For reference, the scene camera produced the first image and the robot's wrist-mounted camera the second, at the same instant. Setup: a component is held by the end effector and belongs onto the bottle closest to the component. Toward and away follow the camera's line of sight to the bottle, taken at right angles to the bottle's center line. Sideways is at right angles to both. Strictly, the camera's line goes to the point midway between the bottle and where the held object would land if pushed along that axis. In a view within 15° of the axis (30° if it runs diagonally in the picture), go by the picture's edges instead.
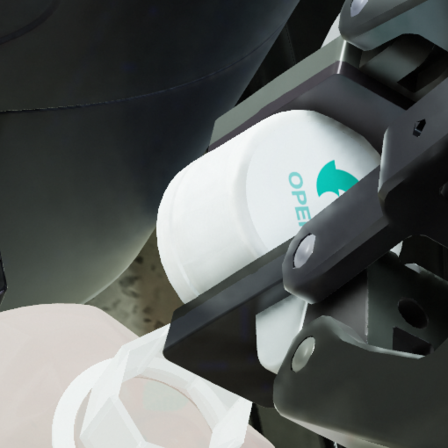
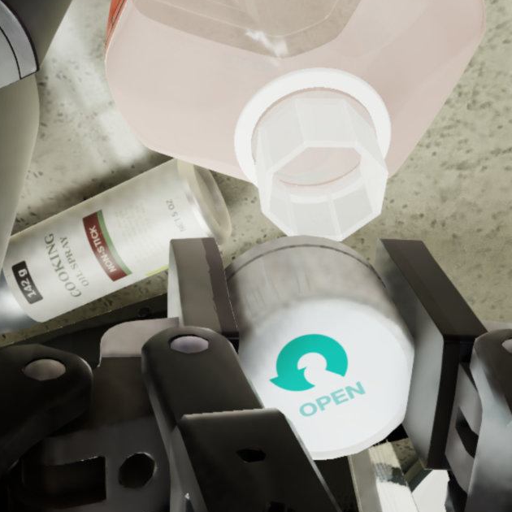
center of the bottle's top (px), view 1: (182, 393)
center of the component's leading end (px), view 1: (243, 248)
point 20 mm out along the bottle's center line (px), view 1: (223, 344)
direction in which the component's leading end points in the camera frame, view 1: [-0.50, 0.33, 0.80]
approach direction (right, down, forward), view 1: [-0.31, 0.43, 0.85]
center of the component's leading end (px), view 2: (295, 318)
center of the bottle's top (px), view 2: (324, 193)
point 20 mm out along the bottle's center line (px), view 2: (339, 253)
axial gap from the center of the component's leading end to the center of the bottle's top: 34.1 mm
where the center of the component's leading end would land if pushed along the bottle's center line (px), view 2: (275, 207)
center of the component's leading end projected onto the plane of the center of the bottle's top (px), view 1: (173, 339)
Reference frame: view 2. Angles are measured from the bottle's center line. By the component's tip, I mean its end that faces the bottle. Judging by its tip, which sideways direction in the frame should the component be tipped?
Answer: Right
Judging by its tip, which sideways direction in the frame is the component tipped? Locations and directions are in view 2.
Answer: Left
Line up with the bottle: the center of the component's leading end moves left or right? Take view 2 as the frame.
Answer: right
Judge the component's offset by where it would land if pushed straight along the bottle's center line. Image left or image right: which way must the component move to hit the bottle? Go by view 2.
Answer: Image right
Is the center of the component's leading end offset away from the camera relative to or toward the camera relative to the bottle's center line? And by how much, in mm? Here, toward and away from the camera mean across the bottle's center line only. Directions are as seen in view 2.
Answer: away, 0.9 mm
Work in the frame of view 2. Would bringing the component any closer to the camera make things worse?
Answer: No
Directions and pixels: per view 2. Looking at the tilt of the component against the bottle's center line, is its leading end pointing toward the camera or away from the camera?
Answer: away
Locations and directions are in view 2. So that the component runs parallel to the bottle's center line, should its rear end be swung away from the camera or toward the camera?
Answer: away
